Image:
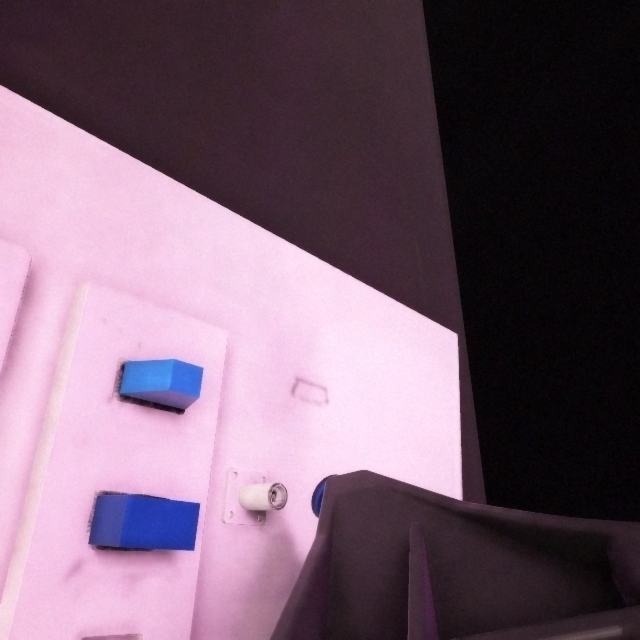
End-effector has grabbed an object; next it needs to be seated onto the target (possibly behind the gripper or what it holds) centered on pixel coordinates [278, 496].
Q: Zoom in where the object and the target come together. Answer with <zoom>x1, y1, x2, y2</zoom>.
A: <zoom>230, 430, 370, 570</zoom>
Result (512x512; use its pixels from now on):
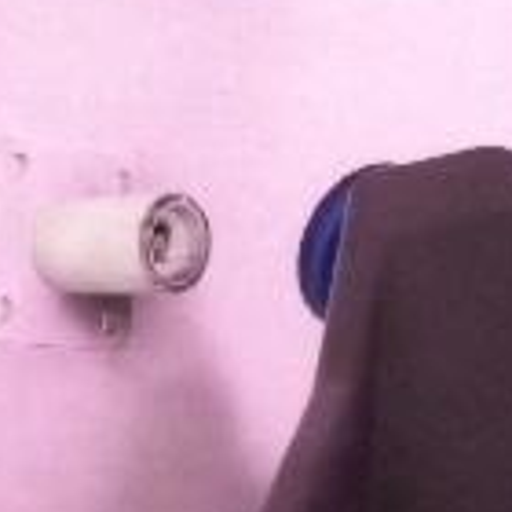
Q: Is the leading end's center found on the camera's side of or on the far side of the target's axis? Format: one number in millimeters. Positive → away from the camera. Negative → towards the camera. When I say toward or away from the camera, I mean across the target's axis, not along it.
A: 0.2
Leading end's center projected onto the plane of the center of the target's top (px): x=180, y=246
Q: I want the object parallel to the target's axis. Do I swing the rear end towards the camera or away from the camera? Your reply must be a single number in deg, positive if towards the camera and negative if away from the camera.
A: -9
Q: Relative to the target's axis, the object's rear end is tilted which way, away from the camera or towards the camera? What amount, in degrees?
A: 9° towards
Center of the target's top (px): x=178, y=242
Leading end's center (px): x=364, y=243
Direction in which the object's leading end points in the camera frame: [-0.57, -0.12, 0.81]
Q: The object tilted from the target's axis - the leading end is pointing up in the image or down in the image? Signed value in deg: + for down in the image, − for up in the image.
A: -21
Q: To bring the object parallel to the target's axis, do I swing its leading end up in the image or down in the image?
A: Down
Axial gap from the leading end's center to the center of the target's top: 21.7 mm
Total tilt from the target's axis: 23°
